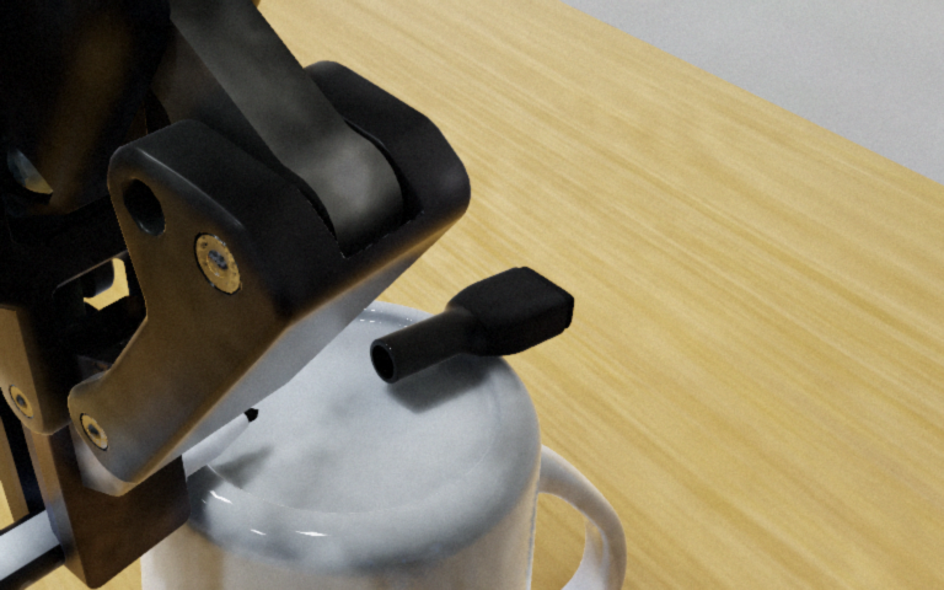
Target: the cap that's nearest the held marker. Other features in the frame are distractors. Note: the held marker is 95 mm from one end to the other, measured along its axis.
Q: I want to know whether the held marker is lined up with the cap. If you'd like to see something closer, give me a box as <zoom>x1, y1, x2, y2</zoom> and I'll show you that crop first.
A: <zoom>60, 170, 450, 560</zoom>
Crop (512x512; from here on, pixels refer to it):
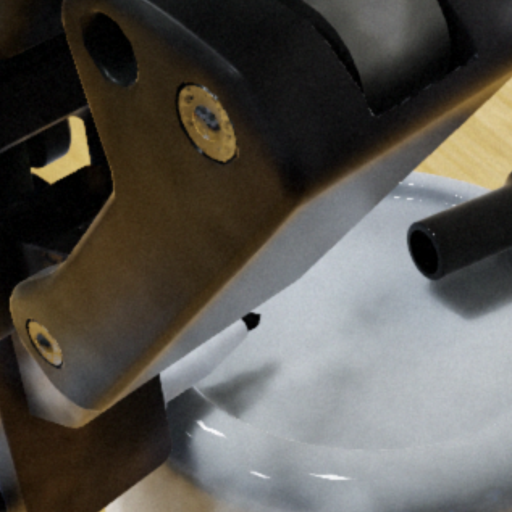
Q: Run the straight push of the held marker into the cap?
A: No. Tilt the held marker's rear end 7° toward the top of the picture and 9° away from the viewer, pivoting on its leading end. Move the held marker 0.9 mm toward the bottom of the picture and 2.2 mm toward the viewer. Then slide it straight in.
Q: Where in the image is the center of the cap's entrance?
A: (424, 252)
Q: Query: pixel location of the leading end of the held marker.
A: (261, 314)
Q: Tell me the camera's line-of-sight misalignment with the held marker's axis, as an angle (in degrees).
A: 59
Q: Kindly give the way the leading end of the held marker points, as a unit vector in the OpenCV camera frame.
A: [0.61, -0.38, 0.69]
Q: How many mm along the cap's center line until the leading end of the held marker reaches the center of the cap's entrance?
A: 27.8 mm
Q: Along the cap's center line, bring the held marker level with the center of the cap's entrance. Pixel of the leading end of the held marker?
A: (415, 249)
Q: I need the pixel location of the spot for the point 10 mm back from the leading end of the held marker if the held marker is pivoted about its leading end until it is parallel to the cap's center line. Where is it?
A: (199, 340)
